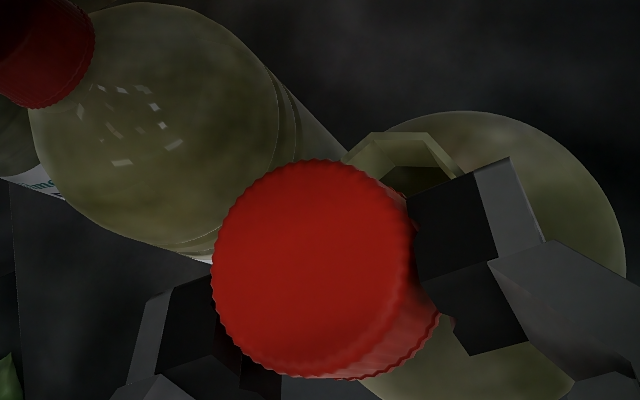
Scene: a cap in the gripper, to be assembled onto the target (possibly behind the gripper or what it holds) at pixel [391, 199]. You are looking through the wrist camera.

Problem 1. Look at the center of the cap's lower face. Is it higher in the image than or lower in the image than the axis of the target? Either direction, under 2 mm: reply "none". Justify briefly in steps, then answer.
Leading end at [351, 278], target at [391, 199]
Gap along the axis ≈ 3.5 mm
Pushed straight on, it lands at [358, 281]
Its miss has a component of 79.2 px down in the image
Scale that way ≈ 5.98 px/mm
Offset = 79.2 / 5.98 = 13.2 mm
Final answer: Lower

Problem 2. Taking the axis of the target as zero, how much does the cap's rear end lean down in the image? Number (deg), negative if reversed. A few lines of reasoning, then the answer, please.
Leading end at [351, 278]
10 mm back along its center line: [326, 270]
If it were straight, that would be at [329, 268]
The difference has a component of 1.6 px down in the image
At about 6.95 px/mm, that's 1.6 / 6.95 = 0.2 mm
Its rear end leans asin(0.2 / 10) = 1° that way, so its leading end points up in the image
Final answer: 1

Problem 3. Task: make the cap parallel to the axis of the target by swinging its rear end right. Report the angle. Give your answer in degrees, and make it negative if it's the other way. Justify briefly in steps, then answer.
Leading end at [351, 278]
10 mm back along its center line: [326, 270]
If it were straight, that would be at [329, 268]
The difference has a component of 3.0 px left
At about 6.55 px/mm, that's 3.0 / 6.55 = 0.5 mm
Its rear end leans asin(0.5 / 10) = 3° that way, so its leading end points right
Final answer: 3

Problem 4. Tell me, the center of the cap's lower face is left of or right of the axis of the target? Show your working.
Leading end at [351, 278], target at [391, 199]
Gap along the axis ≈ 3.5 mm
Pushed straight on, it lands at [358, 281]
Its miss has a component of 34.8 px left
Scale that way ≈ 5.89 px/mm
Offset = 34.8 / 5.89 = 5.9 mm
Final answer: Left
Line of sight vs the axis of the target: 21°
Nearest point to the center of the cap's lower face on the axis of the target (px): [385, 193]
